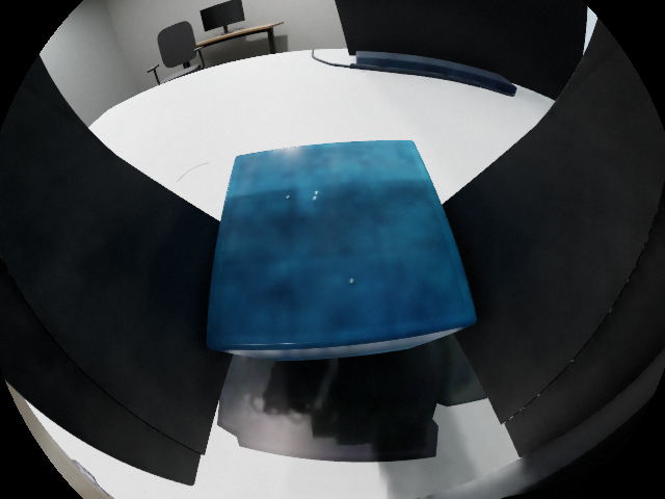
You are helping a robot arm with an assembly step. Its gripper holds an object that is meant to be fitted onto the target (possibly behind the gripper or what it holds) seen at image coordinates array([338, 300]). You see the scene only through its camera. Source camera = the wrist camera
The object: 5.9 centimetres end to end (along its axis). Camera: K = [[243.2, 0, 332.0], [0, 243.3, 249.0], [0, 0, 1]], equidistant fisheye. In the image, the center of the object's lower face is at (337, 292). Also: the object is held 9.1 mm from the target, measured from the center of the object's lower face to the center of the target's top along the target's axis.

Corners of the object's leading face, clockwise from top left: (275, 242), (388, 232), (410, 348), (275, 361)
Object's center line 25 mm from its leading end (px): (335, 271)
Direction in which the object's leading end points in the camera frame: [0.04, 0.46, 0.89]
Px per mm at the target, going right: 2.1
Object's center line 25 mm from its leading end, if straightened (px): (335, 265)
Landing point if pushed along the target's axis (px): (337, 300)
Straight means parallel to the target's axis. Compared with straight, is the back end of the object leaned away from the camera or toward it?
Toward the camera
